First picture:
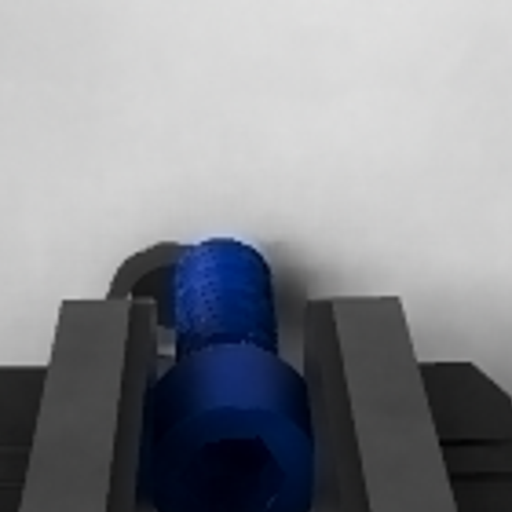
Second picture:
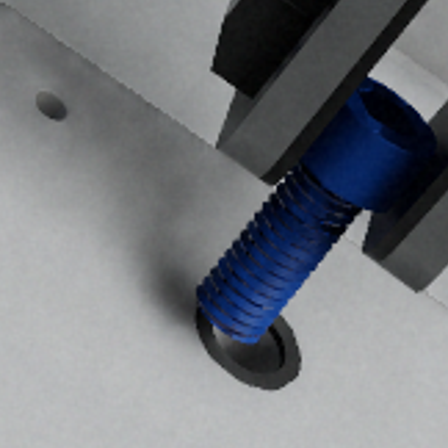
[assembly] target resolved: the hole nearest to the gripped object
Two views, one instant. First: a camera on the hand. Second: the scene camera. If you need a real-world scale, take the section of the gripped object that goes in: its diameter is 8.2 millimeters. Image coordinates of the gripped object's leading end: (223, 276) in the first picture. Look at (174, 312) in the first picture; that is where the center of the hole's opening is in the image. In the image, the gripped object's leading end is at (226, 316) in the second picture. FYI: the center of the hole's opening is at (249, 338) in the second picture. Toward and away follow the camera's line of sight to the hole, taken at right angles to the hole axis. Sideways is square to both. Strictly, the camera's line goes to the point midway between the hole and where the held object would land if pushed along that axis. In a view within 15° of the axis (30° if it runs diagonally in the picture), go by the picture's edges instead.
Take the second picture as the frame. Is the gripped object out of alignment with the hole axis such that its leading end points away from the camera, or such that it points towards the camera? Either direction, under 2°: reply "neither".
Towards
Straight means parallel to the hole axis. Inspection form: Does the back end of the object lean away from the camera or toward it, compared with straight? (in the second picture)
The back end leans 15.2° away from the camera.
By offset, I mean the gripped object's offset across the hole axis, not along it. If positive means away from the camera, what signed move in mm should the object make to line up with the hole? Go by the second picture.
+5.2 mm
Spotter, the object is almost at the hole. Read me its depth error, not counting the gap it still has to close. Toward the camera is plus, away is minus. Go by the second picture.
+5.2 mm
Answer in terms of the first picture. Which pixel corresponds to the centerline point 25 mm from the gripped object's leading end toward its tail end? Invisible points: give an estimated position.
(232, 453)
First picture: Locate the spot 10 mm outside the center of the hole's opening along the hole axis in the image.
(172, 346)
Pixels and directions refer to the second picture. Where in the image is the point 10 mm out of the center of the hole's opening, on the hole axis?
(302, 282)
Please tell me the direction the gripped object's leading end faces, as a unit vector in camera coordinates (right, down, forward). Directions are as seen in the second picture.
[-0.60, 0.72, 0.36]
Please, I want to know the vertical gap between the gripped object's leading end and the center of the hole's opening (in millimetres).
4.2 mm
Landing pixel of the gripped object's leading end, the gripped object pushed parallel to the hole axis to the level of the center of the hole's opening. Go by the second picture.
(203, 339)
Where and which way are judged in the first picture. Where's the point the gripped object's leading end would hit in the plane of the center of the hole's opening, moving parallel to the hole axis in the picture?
(222, 264)
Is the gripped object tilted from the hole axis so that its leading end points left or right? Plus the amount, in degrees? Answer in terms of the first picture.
Left, 1.4°
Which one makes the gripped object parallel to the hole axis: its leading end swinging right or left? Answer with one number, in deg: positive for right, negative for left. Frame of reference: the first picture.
1.4
